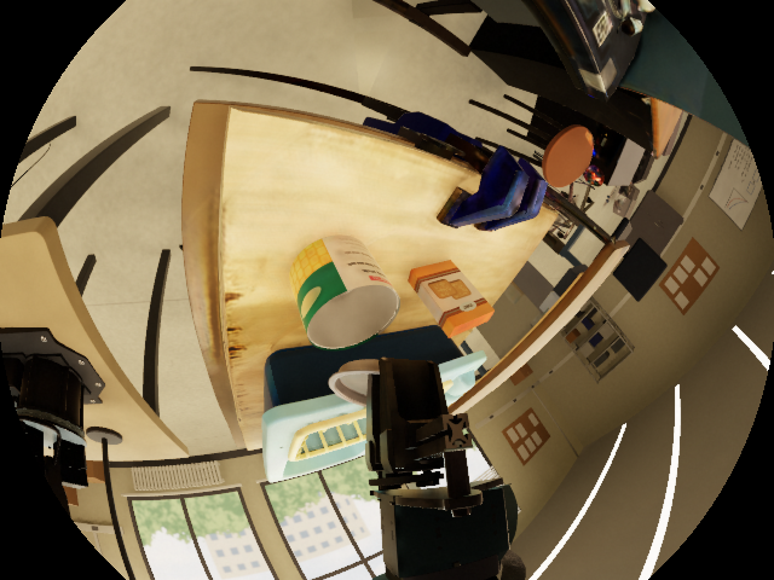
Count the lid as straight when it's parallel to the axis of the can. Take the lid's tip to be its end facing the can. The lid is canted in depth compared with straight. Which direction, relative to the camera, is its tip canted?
Away from the camera

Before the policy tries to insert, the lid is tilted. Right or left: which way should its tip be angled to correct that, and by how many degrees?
Left, 33 degrees

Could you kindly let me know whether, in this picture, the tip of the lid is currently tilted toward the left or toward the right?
The tip is tilted toward the right.

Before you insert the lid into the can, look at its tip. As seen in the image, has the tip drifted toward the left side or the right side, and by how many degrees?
The right side, 33 degrees

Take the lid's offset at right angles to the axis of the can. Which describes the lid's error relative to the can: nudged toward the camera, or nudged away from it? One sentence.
It's nudged away from the camera.
